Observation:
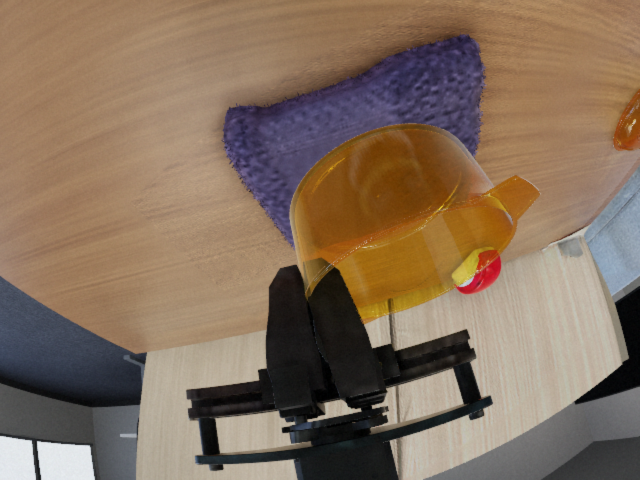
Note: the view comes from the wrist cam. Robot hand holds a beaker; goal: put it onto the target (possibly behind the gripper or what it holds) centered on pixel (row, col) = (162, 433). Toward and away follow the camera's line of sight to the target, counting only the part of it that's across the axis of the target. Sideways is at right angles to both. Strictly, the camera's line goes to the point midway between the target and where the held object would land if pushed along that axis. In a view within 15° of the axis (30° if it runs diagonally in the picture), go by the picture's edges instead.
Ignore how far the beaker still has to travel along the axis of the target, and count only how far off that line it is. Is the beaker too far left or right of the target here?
left
